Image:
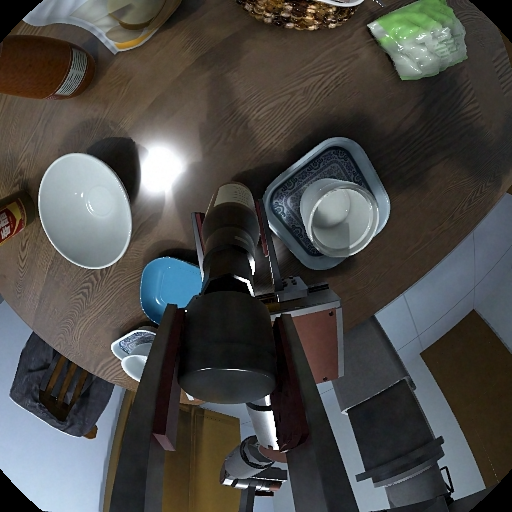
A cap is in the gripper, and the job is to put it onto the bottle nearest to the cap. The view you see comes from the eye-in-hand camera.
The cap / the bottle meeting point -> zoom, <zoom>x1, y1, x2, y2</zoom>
<zoom>120, 180, 330, 390</zoom>
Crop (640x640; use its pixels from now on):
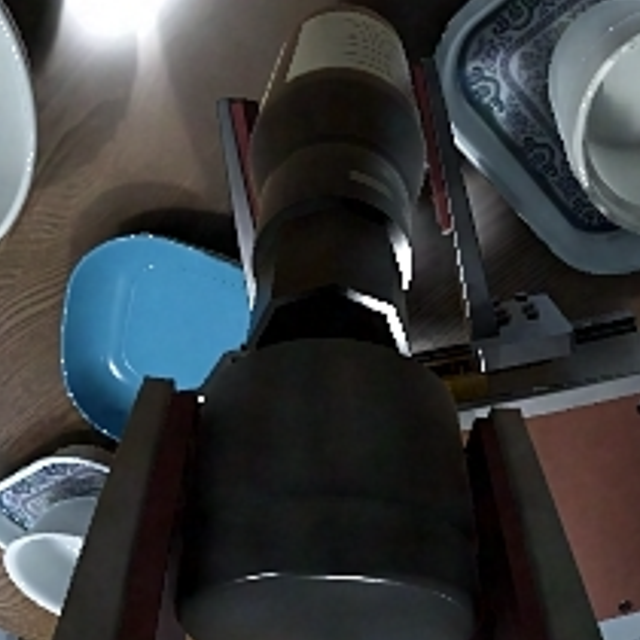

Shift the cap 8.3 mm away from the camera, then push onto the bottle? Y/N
No. Swing the cap's rear end 4.5° toward the camera, pivoting on its leading end. Then make that move, and guide it straight on.

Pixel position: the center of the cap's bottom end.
[329, 431]

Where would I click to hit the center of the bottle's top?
[328, 351]

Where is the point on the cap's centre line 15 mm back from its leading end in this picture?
[328, 538]

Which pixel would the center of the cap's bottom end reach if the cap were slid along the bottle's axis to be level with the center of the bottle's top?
[332, 308]

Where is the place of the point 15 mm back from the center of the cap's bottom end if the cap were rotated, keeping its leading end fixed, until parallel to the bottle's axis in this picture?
[327, 532]
